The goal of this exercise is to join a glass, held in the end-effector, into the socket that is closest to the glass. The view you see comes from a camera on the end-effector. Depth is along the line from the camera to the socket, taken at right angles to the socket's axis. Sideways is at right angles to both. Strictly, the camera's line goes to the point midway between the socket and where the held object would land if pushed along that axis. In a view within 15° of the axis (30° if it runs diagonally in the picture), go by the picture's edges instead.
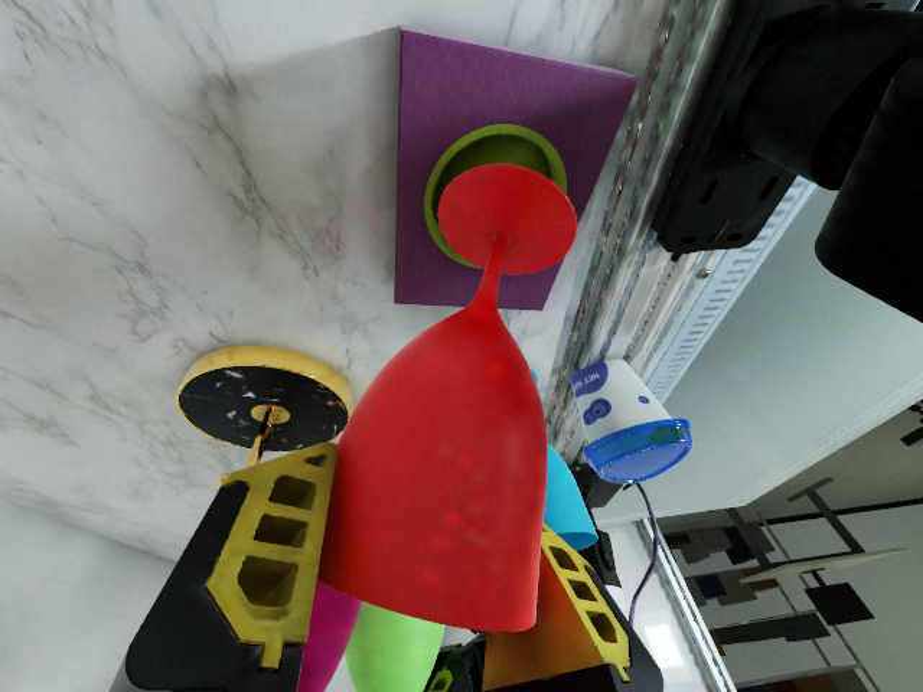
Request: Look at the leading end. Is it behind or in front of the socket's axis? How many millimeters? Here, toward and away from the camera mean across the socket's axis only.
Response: In front, 0.9 mm

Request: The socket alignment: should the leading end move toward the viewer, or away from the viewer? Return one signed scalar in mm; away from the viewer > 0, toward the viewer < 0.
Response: 0.9

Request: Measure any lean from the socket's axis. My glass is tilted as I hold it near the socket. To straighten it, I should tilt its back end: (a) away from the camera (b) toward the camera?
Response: b

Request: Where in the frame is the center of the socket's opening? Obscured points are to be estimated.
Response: (496, 207)

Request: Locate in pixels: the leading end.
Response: (504, 227)

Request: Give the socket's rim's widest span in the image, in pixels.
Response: 137 px

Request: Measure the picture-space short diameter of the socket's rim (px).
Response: 120 px

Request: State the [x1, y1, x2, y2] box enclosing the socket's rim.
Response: [432, 134, 559, 263]

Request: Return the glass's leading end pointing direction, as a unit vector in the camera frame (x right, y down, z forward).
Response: [0.25, -0.87, 0.42]

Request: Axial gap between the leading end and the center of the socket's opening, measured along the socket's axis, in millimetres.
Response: 27.3 mm

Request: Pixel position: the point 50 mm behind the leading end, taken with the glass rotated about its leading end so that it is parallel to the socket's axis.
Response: (527, 280)

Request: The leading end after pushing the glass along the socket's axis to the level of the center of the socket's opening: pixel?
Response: (495, 205)
